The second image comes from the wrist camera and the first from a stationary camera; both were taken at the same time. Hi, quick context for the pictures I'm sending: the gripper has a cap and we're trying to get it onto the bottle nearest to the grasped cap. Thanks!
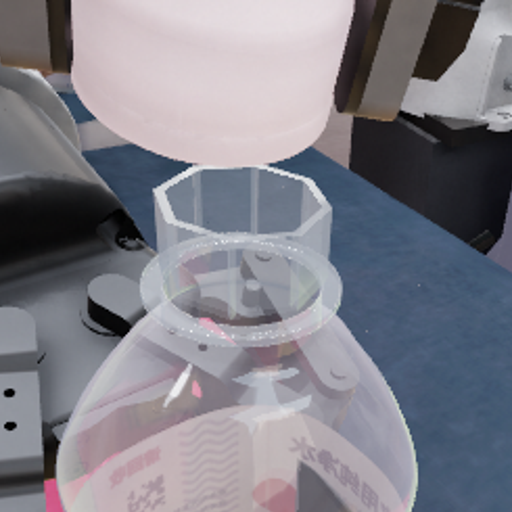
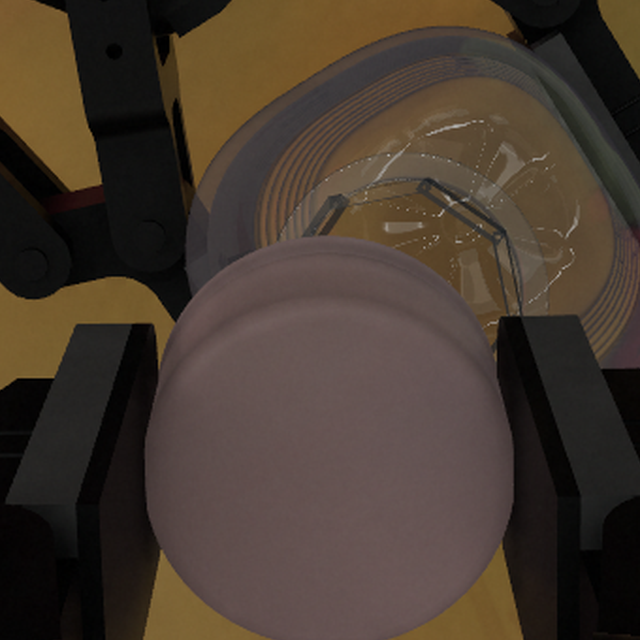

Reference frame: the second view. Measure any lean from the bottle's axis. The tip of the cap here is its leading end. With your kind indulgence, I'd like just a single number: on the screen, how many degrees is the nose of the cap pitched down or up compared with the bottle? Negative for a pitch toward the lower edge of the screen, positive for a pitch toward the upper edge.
+16°
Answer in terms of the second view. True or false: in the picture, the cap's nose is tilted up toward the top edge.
True
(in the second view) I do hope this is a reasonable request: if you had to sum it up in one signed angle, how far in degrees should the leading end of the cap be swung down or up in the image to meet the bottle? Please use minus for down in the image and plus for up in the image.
-16°
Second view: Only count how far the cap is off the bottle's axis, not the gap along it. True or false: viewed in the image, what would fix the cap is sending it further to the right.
True
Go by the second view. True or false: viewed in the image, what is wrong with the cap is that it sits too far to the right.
False
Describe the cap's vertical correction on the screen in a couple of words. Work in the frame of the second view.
Move it up
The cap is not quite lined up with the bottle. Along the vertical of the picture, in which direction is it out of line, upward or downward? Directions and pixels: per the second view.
Downward
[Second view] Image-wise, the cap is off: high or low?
Low
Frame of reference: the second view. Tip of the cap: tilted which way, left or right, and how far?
7° to the left
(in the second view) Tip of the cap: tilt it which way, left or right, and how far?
7° to the right
